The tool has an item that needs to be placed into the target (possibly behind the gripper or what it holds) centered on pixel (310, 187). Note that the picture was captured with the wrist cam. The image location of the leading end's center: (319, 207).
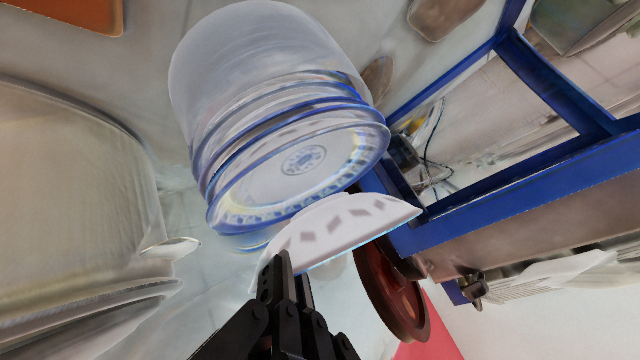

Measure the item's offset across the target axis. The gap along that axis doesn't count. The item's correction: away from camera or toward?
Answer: Toward the camera.

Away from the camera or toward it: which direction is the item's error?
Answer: Away from the camera.

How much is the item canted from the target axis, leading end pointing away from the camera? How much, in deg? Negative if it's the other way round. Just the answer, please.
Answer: 1
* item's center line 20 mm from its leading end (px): (327, 224)
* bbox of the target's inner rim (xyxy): [215, 127, 386, 227]
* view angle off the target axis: 73°
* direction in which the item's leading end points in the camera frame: [-0.42, -0.85, 0.32]
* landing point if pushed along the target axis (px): (313, 195)
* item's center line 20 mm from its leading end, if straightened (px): (328, 224)
